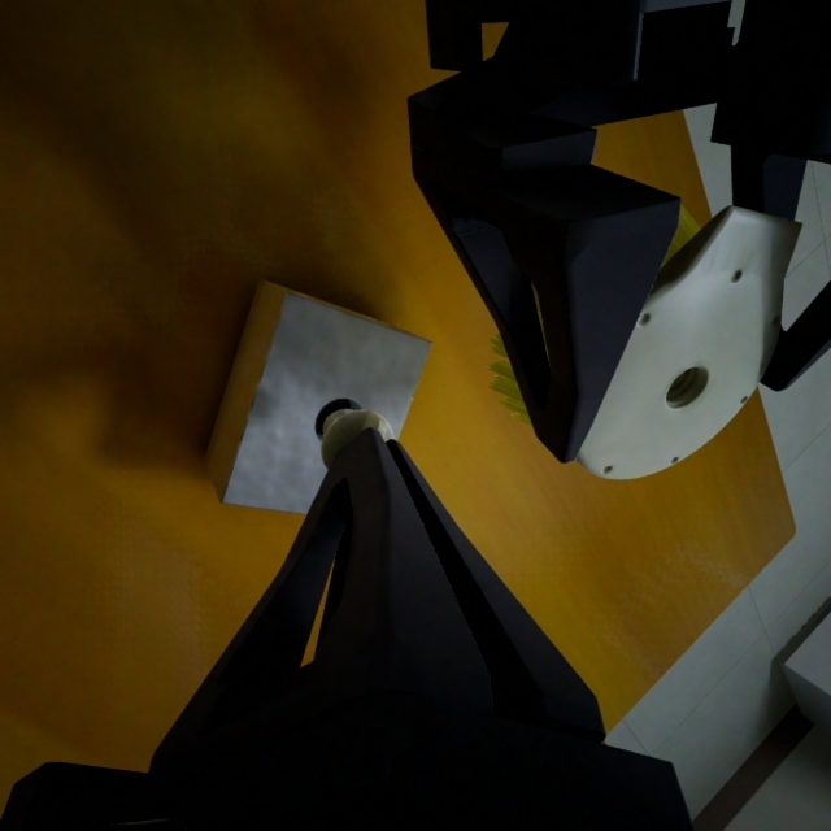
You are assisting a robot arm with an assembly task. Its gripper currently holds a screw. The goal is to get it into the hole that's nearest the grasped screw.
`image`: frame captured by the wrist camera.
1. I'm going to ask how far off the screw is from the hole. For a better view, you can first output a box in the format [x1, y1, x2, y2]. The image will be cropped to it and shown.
[250, 330, 410, 490]
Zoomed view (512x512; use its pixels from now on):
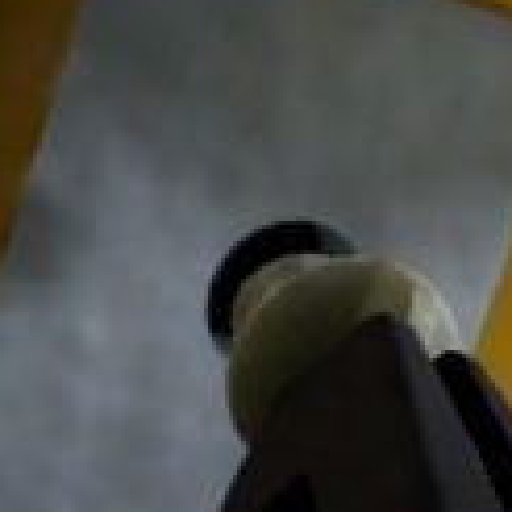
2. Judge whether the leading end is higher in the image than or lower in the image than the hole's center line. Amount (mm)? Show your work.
Leading end at (292, 309), hole at (288, 301)
Gap along the axis ≈ 18.8 mm
Pushed straight in, it lands at (229, 249)
Its miss has a component of 60.8 px up in the image
Scale that way ≈ 9.51 px/mm
Offset = 60.8 / 9.51 = 6.4 mm
Final answer: Higher, 6.4 mm
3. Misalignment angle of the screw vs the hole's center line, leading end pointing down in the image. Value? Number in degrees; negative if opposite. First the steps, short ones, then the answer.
Leading end at (292, 309)
10 mm back along its center line: (328, 351)
If it were straight, that would be at (331, 346)
The difference has a component of 4.2 px down in the image
At about 10.97 px/mm, that's 4.2 / 10.97 = 0.4 mm
Its back end leans asin(0.4 / 10) = 2° that way, so its leading end points up in the image
Final answer: -2
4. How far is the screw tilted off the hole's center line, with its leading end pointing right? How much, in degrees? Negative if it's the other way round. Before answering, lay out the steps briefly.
Leading end at (292, 309)
10 mm back along its center line: (328, 351)
If it were straight, that would be at (331, 346)
The difference has a component of 3.4 px left
At about 11.28 px/mm, that's 3.4 / 11.28 = 0.3 mm
Its back end leans asin(0.3 / 10) = 2° that way, so its leading end points right
Final answer: 2
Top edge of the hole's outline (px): (284, 220)
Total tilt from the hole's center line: 3 degrees
